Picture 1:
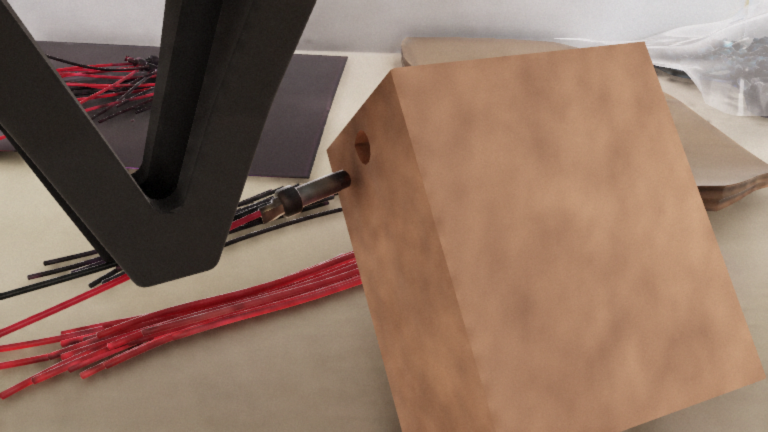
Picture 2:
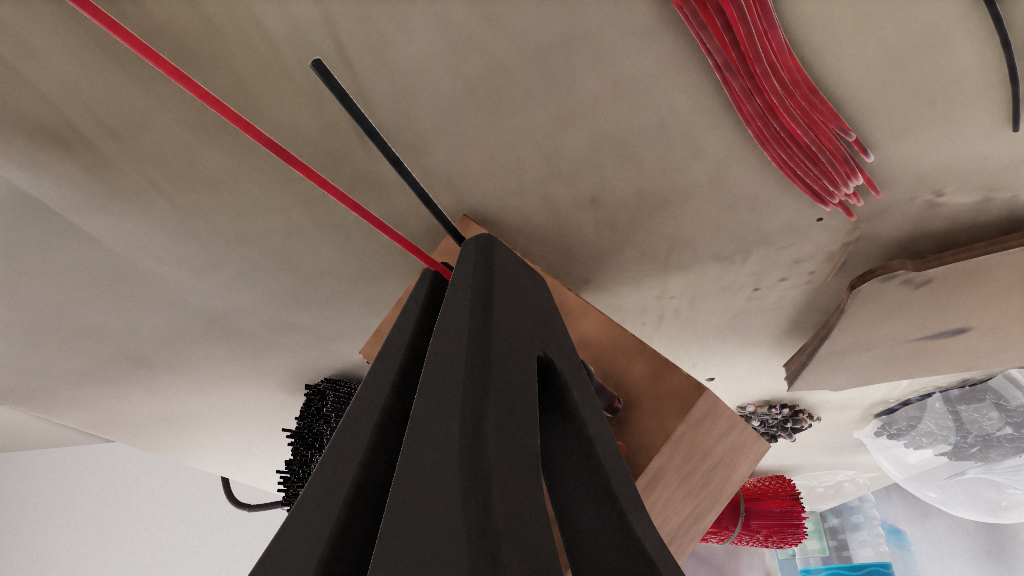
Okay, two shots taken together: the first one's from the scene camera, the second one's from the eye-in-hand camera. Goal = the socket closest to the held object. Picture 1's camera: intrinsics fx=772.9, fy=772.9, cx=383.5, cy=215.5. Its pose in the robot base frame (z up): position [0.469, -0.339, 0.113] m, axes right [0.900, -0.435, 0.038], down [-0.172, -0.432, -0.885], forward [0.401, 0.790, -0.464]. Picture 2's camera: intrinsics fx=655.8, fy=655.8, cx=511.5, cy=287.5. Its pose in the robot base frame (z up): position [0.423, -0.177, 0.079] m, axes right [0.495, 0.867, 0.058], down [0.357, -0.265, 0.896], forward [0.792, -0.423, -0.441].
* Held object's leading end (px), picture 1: (348, 177)
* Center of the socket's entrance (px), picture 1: (362, 146)
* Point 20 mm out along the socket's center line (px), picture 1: (259, 162)
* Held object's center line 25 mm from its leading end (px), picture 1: (229, 225)
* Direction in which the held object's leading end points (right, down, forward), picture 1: [0.85, -0.37, 0.37]
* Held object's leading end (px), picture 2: (614, 407)
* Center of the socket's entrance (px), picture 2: (607, 456)
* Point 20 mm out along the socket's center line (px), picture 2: (552, 434)
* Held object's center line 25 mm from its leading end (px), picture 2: (531, 340)
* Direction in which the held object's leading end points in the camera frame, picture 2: [0.57, 0.50, 0.65]
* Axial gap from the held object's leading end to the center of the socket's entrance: 1.5 mm
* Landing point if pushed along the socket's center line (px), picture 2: (618, 409)
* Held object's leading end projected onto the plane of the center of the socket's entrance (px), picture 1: (355, 176)

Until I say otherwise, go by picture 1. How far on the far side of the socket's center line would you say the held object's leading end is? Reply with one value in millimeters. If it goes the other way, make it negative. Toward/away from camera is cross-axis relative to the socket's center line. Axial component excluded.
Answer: 5.8

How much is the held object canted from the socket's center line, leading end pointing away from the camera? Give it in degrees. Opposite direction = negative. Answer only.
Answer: 0

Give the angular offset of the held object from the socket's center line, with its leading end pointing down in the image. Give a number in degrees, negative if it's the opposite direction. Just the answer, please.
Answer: -12

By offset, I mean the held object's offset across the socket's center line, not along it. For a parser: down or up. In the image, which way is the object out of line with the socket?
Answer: down

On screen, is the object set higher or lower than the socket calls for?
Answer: lower
